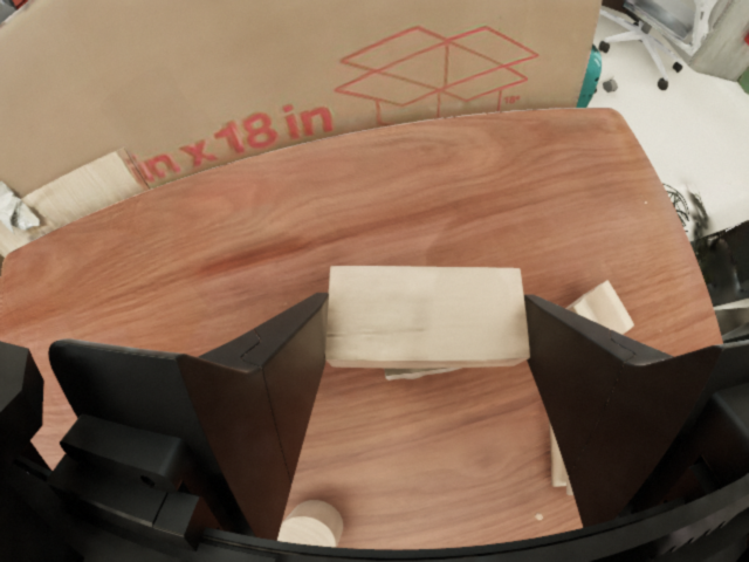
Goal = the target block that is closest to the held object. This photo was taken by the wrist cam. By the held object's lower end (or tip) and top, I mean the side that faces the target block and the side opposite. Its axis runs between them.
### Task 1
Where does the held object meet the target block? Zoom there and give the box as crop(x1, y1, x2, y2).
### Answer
crop(260, 160, 530, 430)
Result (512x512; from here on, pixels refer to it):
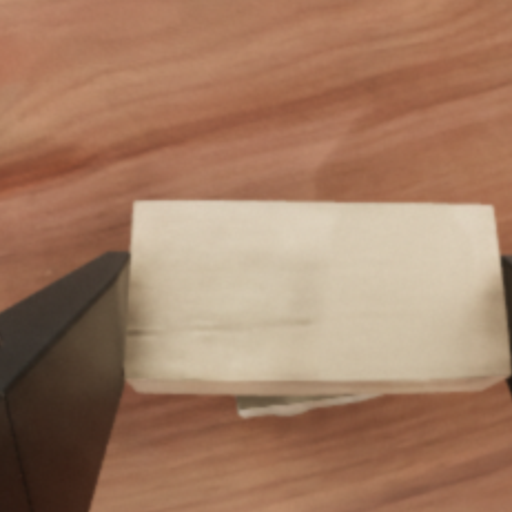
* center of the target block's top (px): (312, 317)
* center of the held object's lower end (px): (313, 312)
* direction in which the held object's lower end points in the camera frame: [0.03, 0.37, 0.93]
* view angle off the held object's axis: 16.3 deg
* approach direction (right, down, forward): [0.03, 0.30, 0.95]
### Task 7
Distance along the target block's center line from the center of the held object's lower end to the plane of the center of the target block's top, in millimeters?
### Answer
Unclear when looking along the axis: roughly 0 to 4 mm. A side view would settle it.
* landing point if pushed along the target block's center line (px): (312, 313)
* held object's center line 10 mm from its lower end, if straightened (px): (319, 300)
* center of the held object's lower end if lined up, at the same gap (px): (313, 316)
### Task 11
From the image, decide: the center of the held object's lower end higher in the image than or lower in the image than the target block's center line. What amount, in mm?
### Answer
1 mm higher
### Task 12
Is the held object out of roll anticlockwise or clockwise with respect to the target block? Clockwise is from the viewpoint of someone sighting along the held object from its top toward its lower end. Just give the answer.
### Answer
clockwise
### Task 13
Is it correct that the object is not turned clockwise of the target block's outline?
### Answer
No
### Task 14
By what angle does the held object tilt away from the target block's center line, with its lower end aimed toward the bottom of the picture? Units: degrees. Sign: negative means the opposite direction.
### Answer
4.3
